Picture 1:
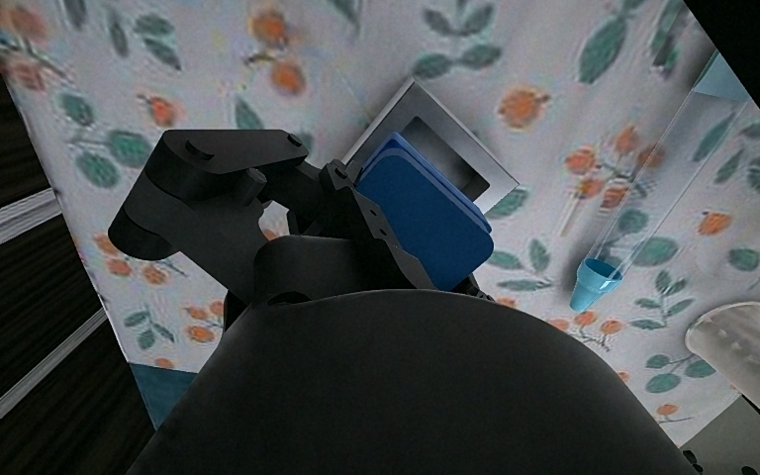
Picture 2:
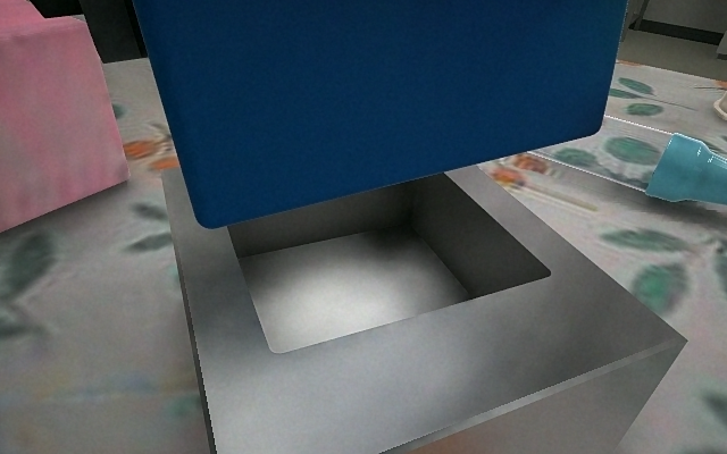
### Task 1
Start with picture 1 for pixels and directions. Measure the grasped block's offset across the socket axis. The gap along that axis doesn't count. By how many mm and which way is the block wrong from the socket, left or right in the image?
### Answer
12 mm left

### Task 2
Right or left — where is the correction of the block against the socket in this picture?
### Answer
Right

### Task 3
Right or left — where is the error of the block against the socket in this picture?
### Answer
Left

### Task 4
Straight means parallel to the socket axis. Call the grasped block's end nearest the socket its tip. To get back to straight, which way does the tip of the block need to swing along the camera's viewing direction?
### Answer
Toward the camera
